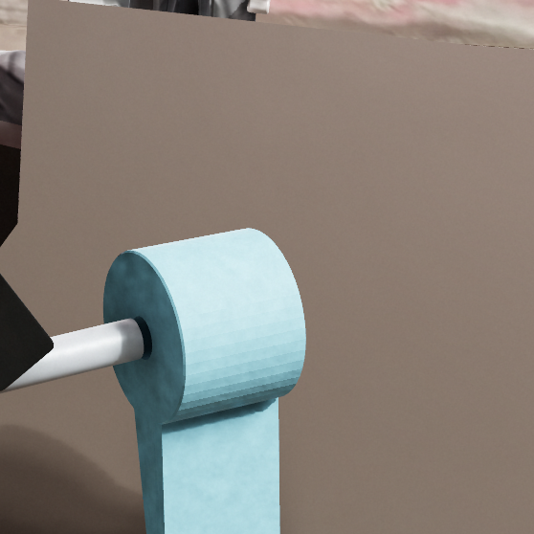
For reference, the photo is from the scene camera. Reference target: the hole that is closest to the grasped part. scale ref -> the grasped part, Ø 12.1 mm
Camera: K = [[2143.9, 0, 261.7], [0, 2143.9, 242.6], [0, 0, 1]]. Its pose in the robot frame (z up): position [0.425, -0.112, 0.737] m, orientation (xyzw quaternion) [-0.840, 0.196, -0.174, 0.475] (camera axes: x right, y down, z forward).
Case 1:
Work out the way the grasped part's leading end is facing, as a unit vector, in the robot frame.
[1.00, -0.04, 0.07]
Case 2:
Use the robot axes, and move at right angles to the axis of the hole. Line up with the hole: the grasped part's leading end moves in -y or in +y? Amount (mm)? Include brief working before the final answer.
Move down in the image ≈ 0.3 mm, along [0.00, -0.59, -0.81]
Move away from the camera ≈ 0.4 mm, along [0.00, 0.81, -0.59]
y: 0.3 × -0.59 + 0.4 × 0.81 = 0.1 mm
So: +y, 0.1 mm
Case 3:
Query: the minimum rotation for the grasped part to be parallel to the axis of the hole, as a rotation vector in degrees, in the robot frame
[0, 4, 2]
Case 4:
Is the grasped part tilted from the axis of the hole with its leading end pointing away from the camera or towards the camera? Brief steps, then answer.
Leading end at [135, 338]
20 mm back along its center line: [71, 353]
If it were straight, that would be at [73, 351]
The difference has a component of 1.9 px away from the camera
At about 1.38 px/mm, that's 1.9 / 1.38 = 1.4 mm
Its back end leans asin(1.4 / 20) = 4° that way, so its leading end points towards the camera
So: Towards
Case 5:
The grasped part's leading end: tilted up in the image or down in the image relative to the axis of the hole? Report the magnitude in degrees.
Up, 2°
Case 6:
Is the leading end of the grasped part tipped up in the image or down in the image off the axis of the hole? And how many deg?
Up, 2°
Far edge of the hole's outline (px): [132, 339]
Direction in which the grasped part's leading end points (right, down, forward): [0.89, -0.20, 0.42]
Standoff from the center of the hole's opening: 2.1 mm
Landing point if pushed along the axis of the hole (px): [142, 336]
